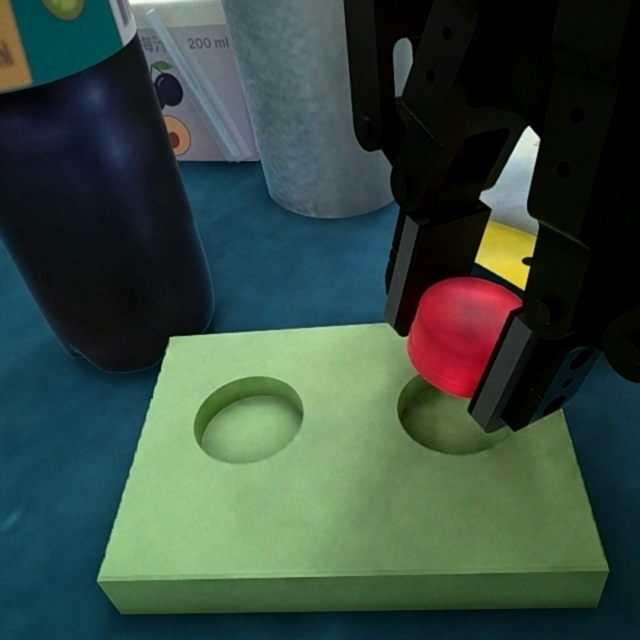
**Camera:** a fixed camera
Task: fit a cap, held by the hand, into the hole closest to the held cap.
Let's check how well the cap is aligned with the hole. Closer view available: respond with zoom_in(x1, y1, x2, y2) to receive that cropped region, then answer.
zoom_in(330, 250, 590, 510)
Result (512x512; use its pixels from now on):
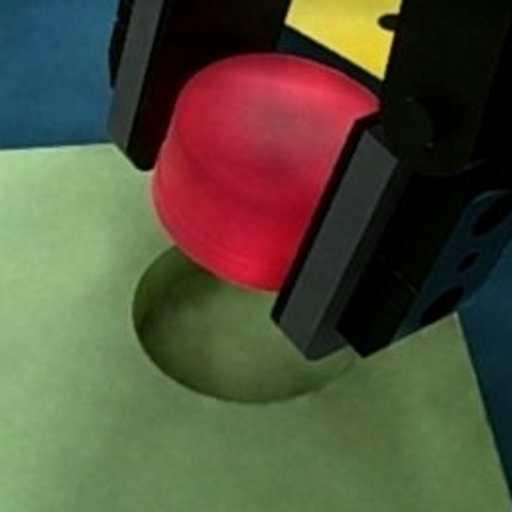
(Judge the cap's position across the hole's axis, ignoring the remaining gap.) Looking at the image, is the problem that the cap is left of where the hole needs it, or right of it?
It's right of it.
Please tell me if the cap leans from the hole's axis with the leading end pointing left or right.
left
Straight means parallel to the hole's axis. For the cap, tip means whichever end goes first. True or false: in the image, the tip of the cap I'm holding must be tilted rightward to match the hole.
True
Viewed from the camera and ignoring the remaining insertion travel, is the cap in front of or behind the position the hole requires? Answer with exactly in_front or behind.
behind
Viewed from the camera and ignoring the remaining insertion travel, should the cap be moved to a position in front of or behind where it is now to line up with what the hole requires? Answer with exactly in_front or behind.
in_front
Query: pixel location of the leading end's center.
(263, 205)
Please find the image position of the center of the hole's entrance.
(246, 309)
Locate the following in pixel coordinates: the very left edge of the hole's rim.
(132, 304)
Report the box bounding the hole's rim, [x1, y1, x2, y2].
[132, 227, 364, 403]
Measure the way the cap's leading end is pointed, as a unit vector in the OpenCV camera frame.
[-0.11, 0.72, 0.69]
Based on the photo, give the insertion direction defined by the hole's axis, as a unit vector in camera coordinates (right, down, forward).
[0.13, 0.74, 0.67]
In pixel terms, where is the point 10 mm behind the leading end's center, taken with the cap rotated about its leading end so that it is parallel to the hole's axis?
(264, 151)
